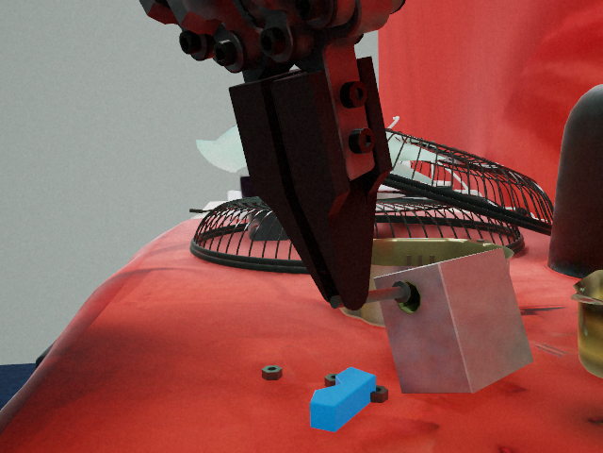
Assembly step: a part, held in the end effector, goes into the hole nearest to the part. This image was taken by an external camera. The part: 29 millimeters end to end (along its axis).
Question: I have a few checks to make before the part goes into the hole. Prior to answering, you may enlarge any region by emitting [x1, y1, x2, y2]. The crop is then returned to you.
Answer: [350, 230, 450, 330]
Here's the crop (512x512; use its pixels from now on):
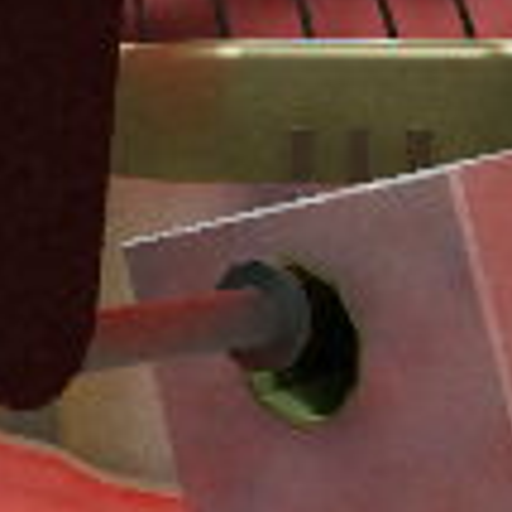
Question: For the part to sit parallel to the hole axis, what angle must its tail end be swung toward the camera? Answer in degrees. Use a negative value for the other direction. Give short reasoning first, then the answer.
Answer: Leading end at (281, 312)
10 mm back along its center line: (166, 330)
If it were straight, that would be at (165, 344)
The difference has a component of 5.1 px toward the camera
At about 13.38 px/mm, that's 5.1 / 13.38 = 0.4 mm
Its tail end leans asin(0.4 / 10) = 2° that way, so its leading end points away from the camera
Final answer: -2
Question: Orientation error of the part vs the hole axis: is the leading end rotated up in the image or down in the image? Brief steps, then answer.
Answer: Leading end at (281, 312)
10 mm back along its center line: (166, 330)
If it were straight, that would be at (165, 344)
The difference has a component of 13.0 px up in the image
At about 18.64 px/mm, that's 13.0 / 18.64 = 0.7 mm
Its tail end leans asin(0.7 / 10) = 4° that way, so its leading end points down in the image
Final answer: Down
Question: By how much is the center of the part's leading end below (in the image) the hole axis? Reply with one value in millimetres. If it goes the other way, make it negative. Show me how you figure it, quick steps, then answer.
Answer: Leading end at (281, 312), hole at (297, 343)
Gap along the axis ≈ 1.7 mm
Pushed straight in, it lands at (300, 306)
Its miss has a component of 34.0 px up in the image
Scale that way ≈ 17.76 px/mm
Offset = 34.0 / 17.76 = 1.9 mm
Final answer: -1.9
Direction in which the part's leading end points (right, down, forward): [0.75, -0.02, 0.66]
